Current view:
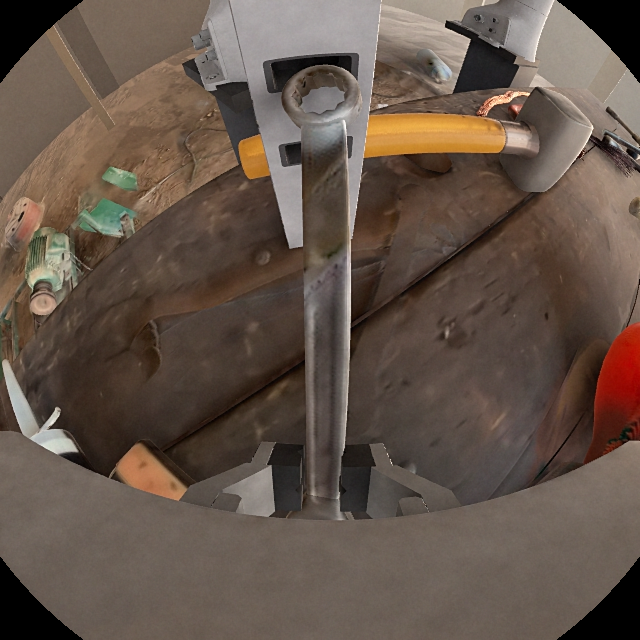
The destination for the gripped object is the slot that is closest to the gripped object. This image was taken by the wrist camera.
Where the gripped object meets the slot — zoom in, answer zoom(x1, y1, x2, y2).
zoom(210, 0, 540, 330)
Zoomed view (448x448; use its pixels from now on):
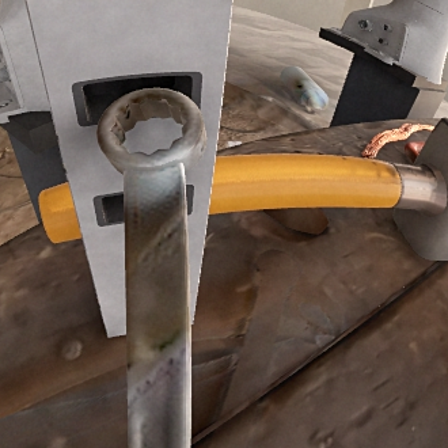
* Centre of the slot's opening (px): (138,97)
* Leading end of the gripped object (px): (150,97)
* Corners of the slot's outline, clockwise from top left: (81,85), (192,75), (190,112), (87,122)
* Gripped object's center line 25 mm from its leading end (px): (150,188)
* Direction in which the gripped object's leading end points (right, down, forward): [0.00, -0.98, -0.21]
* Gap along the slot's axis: 4.5 mm
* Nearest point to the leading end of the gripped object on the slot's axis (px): (141,104)
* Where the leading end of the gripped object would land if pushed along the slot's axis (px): (146,90)
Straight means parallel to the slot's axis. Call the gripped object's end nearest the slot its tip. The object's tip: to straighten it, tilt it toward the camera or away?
Away, by 23°.
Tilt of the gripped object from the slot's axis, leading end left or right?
Right
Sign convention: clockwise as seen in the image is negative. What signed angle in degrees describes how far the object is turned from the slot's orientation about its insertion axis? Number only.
15
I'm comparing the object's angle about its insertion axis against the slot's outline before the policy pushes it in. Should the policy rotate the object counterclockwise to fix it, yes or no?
No.
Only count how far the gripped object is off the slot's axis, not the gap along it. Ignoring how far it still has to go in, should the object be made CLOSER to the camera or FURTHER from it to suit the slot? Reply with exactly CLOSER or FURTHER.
FURTHER
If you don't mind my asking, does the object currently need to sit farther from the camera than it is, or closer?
farther
